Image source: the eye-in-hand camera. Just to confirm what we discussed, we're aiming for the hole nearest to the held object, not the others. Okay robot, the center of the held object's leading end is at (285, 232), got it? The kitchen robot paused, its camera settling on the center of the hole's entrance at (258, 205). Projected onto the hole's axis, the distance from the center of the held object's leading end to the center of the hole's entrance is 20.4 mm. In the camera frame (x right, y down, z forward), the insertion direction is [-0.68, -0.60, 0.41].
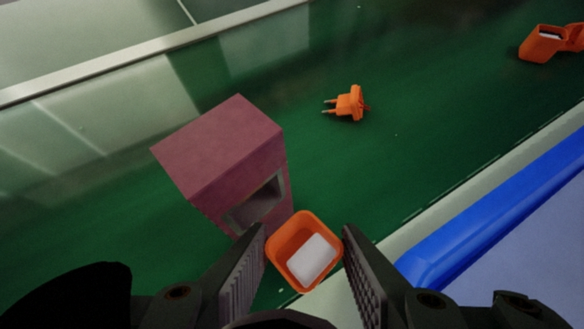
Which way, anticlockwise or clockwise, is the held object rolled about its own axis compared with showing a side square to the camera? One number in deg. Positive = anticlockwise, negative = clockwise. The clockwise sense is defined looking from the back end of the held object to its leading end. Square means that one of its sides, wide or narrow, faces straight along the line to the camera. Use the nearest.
-6

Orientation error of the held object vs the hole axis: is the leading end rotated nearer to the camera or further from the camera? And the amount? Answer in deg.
0 degrees

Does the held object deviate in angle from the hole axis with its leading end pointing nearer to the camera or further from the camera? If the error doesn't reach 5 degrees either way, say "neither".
neither

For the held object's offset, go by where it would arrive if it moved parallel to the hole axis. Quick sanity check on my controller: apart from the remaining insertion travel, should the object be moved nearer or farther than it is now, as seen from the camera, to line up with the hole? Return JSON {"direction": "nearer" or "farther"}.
{"direction": "nearer"}

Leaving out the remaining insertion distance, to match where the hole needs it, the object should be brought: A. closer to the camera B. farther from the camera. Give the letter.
A
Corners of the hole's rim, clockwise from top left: (227, 214), (276, 174), (282, 197), (243, 232)
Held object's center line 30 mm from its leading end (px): (321, 272)
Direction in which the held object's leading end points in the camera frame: [-0.68, -0.61, 0.41]
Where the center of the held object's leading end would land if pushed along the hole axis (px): (263, 209)
